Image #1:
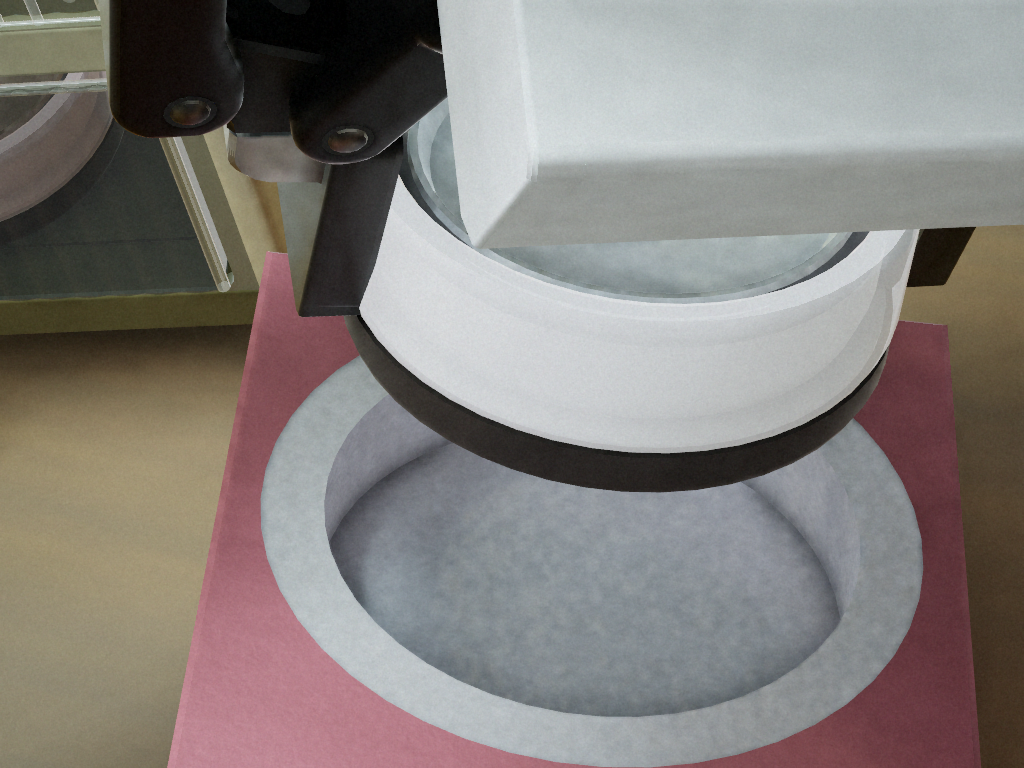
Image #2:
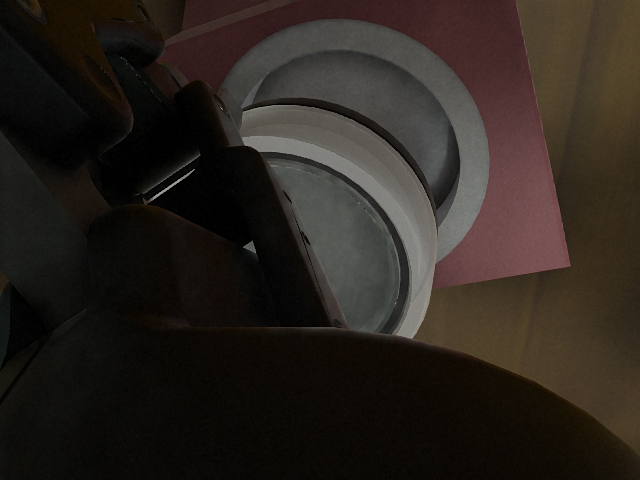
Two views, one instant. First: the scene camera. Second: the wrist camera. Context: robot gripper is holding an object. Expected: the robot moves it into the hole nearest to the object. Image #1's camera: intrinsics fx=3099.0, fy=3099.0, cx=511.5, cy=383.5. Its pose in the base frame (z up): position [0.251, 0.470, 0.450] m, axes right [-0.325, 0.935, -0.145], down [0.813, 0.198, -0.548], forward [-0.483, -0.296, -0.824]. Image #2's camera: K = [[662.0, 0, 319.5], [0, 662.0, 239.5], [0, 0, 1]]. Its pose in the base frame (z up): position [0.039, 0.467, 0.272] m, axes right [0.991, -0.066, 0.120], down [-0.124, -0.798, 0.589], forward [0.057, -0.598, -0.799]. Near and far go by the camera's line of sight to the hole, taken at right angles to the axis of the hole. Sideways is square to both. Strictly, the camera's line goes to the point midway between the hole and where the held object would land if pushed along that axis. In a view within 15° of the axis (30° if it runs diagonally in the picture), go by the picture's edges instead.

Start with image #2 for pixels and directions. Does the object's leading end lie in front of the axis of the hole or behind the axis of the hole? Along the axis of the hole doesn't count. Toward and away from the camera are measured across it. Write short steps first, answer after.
Image #2: leading end at [307, 221], hole at [341, 166]
Image #1: leading end at [613, 310], hole at [593, 518]
Let g be the gap along the axis, d the offset away from image #2's camera, and s the offset to the right in image #2
s ≈ -1.8 mm
In image #2 it looks 17.6 mm out along the axis: 0.44 g + 0.9 d + 0.01 s = 17.6
In image #1 it looks 26.8 mm out along the axis: 0.73 g + 0.43 d - 0.52 s = 26.8
Solving: g = 33.6 mm, d = 3.2 mm
Answer: behind

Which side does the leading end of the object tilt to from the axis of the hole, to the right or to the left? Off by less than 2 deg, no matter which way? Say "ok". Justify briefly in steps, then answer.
Leading end at [307, 221]
10 mm back along its center line: [298, 239]
If it were straight, that would be at [298, 239]
The difference has a component of 0.3 px to the left
At about 3.84 px/mm, that's 0.3 / 3.84 = 0.1 mm
Its tail end leans asin(0.1 / 10) = 1° that way, so its leading end points to the right
Answer: ok
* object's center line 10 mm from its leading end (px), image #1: [622, 249]
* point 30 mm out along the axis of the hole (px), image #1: [618, 349]
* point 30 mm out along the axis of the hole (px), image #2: [320, 209]
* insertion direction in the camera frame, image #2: [0.22, -0.49, 0.84]
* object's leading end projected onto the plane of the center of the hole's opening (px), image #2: [332, 172]
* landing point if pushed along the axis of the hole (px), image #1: [585, 499]

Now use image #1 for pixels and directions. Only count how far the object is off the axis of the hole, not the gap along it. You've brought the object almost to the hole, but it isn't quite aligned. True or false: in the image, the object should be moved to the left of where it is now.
False
